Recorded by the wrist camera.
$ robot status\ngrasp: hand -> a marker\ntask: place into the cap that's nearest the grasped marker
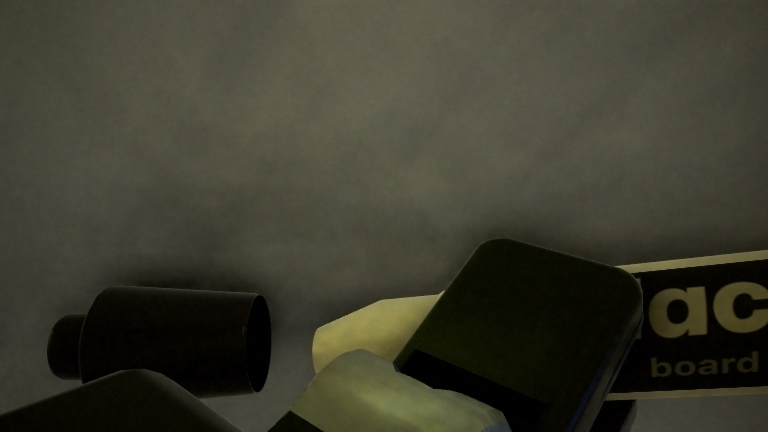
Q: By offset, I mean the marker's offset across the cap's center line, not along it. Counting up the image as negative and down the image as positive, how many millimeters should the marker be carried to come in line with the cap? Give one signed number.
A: -1.8 mm
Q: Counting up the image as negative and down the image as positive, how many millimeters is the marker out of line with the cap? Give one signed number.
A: +1.8 mm
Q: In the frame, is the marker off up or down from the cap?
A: down
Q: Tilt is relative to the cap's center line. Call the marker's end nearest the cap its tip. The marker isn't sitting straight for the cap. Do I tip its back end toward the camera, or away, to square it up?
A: Away
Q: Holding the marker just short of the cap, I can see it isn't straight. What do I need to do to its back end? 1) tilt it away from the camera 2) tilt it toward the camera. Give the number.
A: 1
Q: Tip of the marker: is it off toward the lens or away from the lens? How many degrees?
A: Away from the lens, 10.7°
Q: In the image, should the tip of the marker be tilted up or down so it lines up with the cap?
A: up
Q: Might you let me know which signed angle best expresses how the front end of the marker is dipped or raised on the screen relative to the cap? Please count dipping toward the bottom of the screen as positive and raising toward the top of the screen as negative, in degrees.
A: +3.1°
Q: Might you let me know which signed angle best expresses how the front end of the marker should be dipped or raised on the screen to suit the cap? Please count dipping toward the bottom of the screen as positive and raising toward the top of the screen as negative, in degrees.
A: -3.1°
